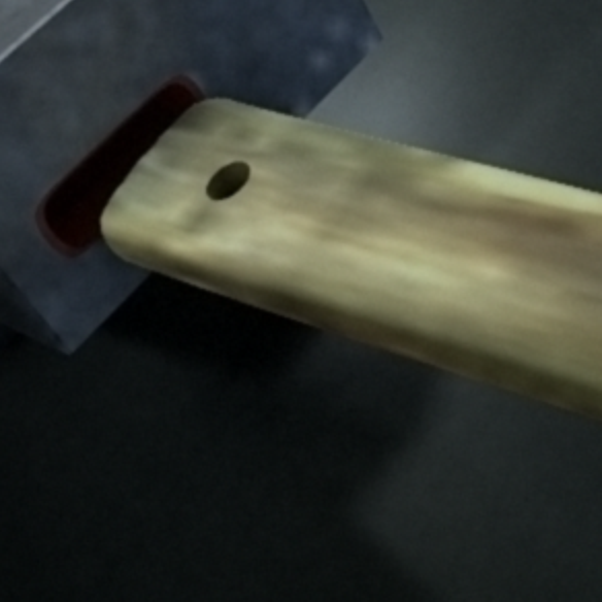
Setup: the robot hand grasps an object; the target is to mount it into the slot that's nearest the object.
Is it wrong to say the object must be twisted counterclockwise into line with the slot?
Yes

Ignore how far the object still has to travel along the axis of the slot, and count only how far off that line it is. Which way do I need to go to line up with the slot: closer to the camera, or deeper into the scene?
Closer to the camera.

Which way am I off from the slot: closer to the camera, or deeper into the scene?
Deeper into the scene.

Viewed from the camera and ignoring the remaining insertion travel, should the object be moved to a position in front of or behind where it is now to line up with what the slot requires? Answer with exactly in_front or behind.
in_front
